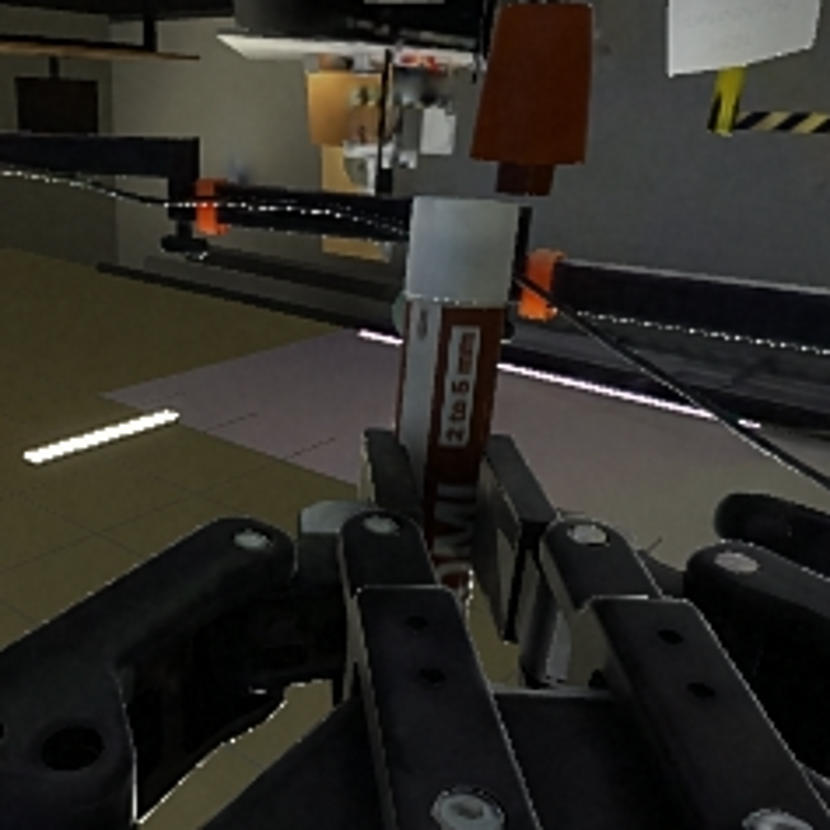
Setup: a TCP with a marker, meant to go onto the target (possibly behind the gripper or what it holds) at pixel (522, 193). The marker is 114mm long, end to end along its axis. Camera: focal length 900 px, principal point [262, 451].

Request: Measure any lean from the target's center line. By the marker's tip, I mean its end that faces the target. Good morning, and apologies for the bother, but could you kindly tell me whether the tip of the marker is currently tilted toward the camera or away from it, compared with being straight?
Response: Away

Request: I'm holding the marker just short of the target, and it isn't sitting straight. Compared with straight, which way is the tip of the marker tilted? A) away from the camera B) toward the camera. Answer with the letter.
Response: A

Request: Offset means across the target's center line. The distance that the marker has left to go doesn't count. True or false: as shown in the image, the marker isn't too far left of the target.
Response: False
